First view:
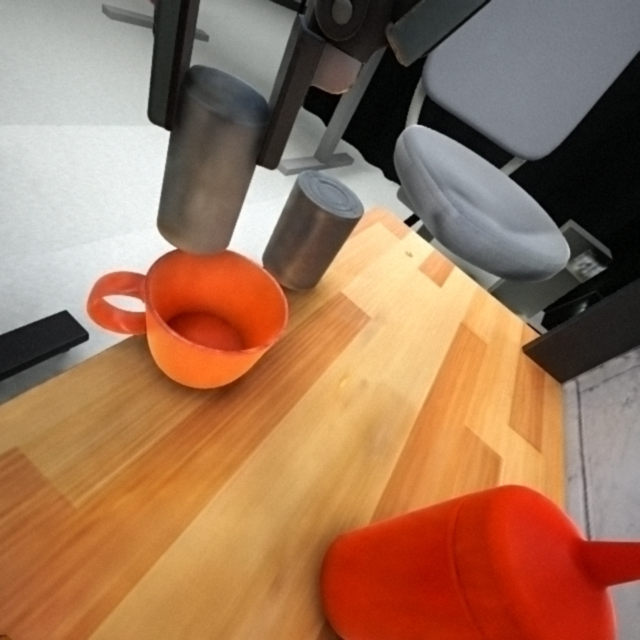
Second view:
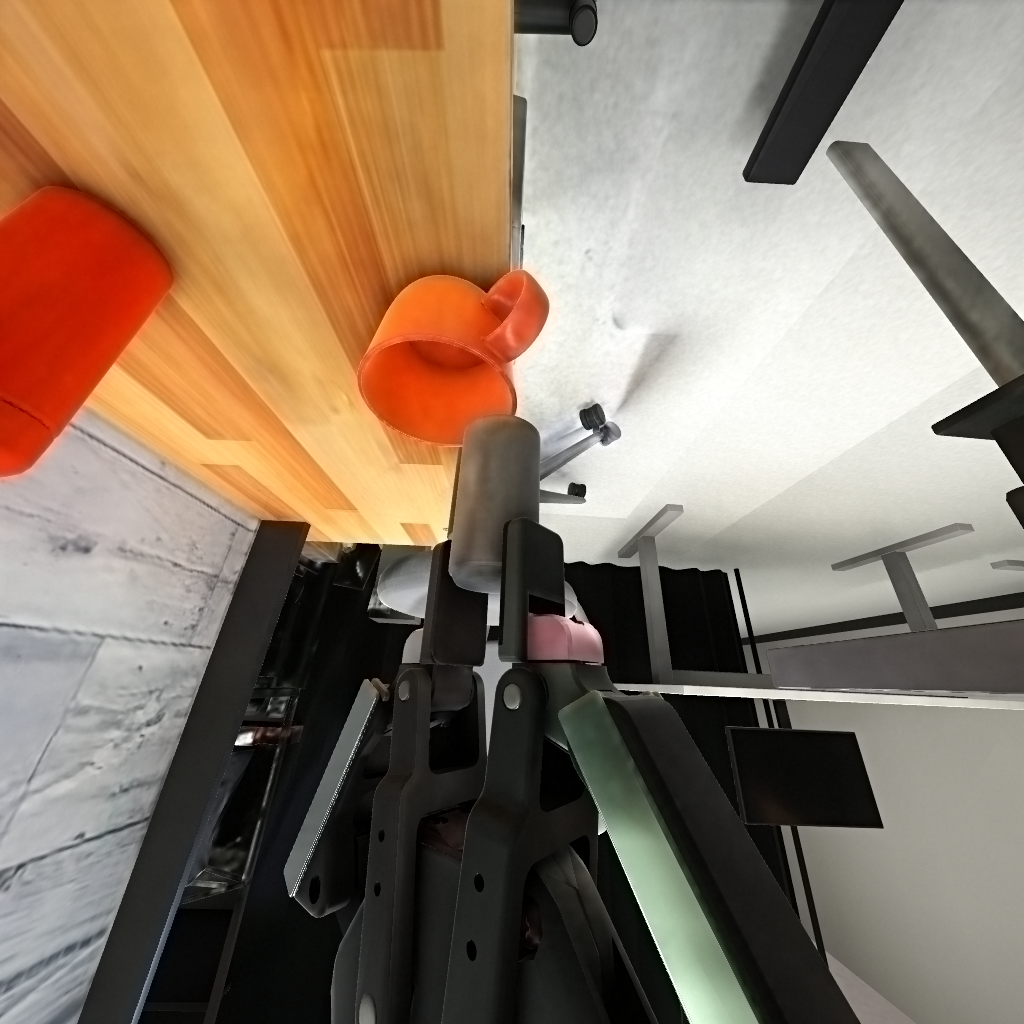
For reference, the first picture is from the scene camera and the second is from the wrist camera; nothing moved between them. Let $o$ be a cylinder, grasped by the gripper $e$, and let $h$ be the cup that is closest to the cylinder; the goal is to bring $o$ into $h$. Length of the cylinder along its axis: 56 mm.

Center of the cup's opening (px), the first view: [223, 294]
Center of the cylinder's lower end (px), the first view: [194, 231]
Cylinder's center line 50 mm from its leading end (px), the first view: [226, 104]
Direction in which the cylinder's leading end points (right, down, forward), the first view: [-0.44, 0.60, 0.67]
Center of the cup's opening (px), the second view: [439, 402]
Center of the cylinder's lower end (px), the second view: [502, 438]
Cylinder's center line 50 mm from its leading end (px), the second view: [493, 569]
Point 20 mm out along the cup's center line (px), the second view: [432, 446]
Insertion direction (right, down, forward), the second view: [0.04, -0.91, 0.42]
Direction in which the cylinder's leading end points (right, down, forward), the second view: [0.04, -0.91, 0.42]
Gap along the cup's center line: 12.3 mm
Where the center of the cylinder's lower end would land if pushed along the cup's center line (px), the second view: [504, 411]
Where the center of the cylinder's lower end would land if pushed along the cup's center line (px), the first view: [189, 253]

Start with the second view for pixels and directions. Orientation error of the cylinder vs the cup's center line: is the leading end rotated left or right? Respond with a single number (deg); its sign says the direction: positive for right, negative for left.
0

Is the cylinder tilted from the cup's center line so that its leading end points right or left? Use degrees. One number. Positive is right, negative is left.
0
